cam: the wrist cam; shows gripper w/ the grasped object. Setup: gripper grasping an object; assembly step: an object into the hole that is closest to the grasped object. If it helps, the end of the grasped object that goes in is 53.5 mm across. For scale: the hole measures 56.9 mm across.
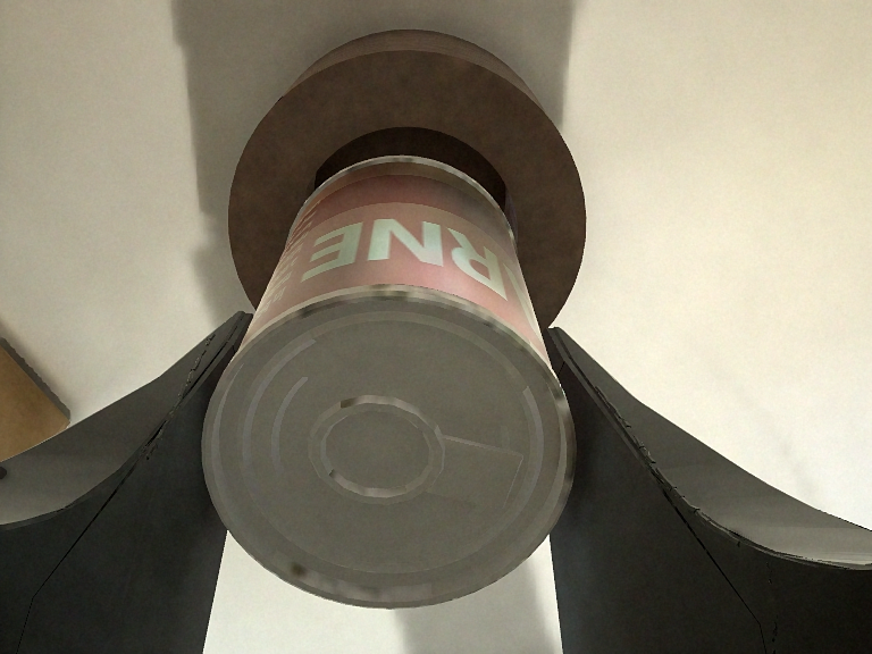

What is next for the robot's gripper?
It's lined up and straight, so slide it straight in.
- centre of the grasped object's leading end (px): (401, 270)
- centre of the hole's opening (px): (407, 237)
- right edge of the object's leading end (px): (517, 278)
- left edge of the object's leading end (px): (284, 263)
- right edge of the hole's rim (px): (517, 245)
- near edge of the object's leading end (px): (409, 155)
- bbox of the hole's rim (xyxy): [297, 127, 517, 335]
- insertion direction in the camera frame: [-0.01, -0.43, 0.90]
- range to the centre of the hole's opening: 21.8 cm
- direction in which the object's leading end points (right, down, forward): [-0.02, -0.41, 0.91]
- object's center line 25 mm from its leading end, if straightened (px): (398, 315)
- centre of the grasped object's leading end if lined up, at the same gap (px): (405, 274)
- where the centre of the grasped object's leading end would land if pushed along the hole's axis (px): (404, 233)
